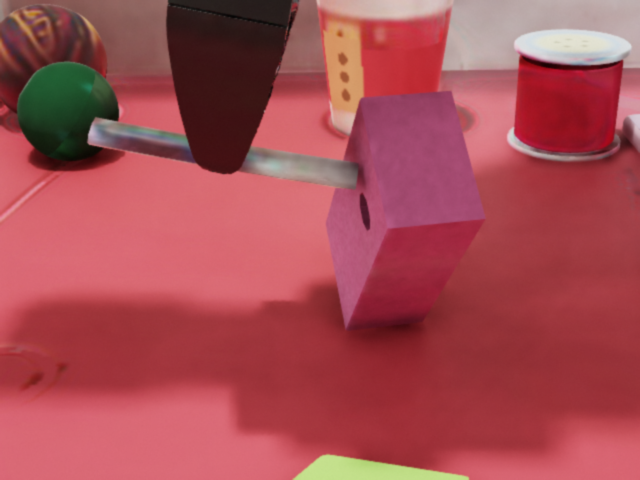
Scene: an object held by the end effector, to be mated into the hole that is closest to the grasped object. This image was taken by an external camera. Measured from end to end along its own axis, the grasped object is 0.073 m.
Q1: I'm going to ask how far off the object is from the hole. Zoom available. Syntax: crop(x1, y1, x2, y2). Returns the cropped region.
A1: crop(220, 80, 410, 270)
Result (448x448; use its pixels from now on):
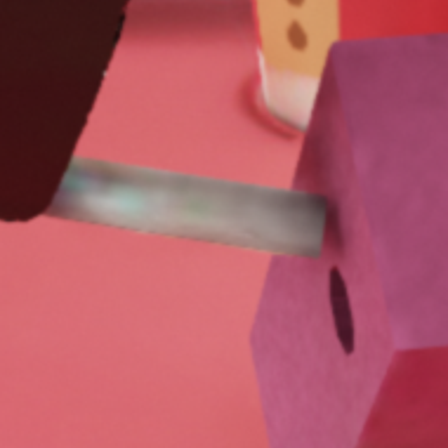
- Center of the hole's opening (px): (341, 310)
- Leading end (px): (323, 227)
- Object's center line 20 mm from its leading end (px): (151, 198)
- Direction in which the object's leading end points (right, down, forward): [0.99, 0.17, 0.02]
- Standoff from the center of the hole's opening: 2 mm
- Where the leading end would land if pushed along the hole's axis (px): (336, 226)
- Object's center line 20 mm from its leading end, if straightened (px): (151, 243)

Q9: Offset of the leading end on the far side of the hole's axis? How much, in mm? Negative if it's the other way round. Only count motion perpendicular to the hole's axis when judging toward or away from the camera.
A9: -1

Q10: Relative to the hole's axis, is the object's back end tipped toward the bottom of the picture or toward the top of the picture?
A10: Up

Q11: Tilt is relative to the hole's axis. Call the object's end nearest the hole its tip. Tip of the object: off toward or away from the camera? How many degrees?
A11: Toward, 9°

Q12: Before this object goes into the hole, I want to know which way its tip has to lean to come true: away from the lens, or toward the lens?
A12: Away from the lens

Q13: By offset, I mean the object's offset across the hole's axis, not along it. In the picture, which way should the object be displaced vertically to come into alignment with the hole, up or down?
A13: Down

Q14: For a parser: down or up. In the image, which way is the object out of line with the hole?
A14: up
